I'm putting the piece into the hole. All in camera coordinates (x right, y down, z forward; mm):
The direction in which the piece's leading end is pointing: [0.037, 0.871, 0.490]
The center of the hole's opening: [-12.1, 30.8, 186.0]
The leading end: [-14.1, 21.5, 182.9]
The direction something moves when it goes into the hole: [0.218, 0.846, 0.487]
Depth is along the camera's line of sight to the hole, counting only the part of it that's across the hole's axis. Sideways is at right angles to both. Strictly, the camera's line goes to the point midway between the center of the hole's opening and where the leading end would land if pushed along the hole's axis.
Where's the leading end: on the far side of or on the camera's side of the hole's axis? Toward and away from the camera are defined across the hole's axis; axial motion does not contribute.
Far side
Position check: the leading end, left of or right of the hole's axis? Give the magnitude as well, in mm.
Right, 1 mm
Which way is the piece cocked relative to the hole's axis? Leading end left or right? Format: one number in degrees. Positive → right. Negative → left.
-10
